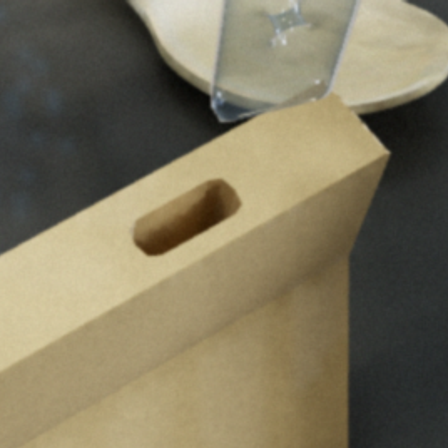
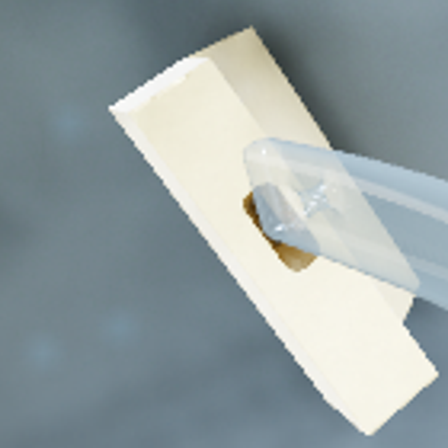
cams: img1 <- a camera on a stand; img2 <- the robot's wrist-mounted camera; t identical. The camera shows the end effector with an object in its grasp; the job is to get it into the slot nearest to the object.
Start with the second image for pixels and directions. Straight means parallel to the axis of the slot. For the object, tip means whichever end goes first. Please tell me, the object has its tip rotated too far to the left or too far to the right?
Too far to the left.
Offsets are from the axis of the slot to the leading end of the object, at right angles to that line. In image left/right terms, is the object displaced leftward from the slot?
Yes
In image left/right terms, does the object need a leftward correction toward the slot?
No
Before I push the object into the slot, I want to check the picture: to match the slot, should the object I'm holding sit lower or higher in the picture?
lower
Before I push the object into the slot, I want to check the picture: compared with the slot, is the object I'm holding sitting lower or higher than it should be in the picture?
higher
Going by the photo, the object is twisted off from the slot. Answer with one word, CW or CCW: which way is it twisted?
CW
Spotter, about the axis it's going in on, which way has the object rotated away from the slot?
Clockwise
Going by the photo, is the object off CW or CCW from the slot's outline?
It's off 18° CW.
